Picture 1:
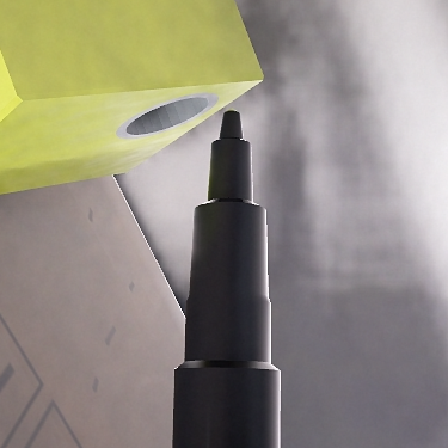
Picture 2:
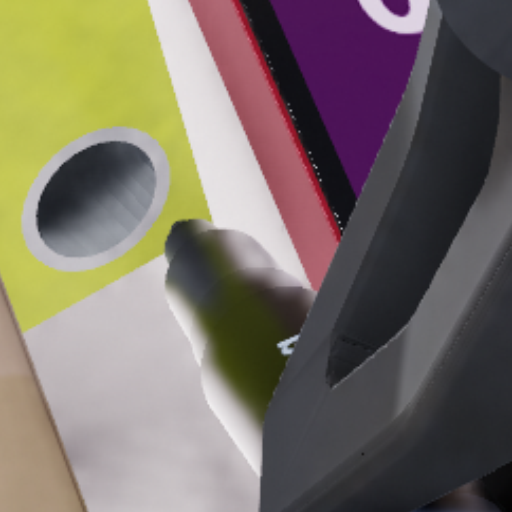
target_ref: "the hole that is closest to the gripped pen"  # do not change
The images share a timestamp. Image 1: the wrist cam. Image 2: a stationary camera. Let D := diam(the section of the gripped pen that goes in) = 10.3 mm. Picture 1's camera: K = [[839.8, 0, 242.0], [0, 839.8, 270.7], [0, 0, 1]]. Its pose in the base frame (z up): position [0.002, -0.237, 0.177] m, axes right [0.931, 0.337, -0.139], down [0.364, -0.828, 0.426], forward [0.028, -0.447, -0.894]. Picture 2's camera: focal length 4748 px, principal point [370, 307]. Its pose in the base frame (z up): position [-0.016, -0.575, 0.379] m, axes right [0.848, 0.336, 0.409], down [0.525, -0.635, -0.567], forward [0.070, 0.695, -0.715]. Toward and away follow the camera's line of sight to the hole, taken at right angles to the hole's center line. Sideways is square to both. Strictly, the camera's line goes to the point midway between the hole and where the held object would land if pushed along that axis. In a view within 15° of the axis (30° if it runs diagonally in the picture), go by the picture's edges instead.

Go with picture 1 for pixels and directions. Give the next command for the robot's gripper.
Swing the gripped pen's rear end 21 degrees right and 8 degrees away from the camera, pivoting on its leading end. Move the gripped pen 8.9 mm left. Then slide it straight in.
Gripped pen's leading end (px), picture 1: [231, 107]
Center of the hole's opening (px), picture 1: [167, 116]
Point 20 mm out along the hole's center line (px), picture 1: [217, 248]
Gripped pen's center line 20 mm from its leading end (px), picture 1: [229, 245]
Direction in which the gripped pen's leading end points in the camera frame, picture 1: [0.01, -0.99, 0.17]
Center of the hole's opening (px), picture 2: [96, 199]
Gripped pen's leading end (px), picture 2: [179, 228]
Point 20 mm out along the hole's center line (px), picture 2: [204, 314]
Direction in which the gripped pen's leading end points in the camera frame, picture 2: [-0.27, -0.33, 0.90]
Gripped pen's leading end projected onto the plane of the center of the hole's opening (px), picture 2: [169, 217]
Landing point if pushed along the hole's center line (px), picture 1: [226, 94]
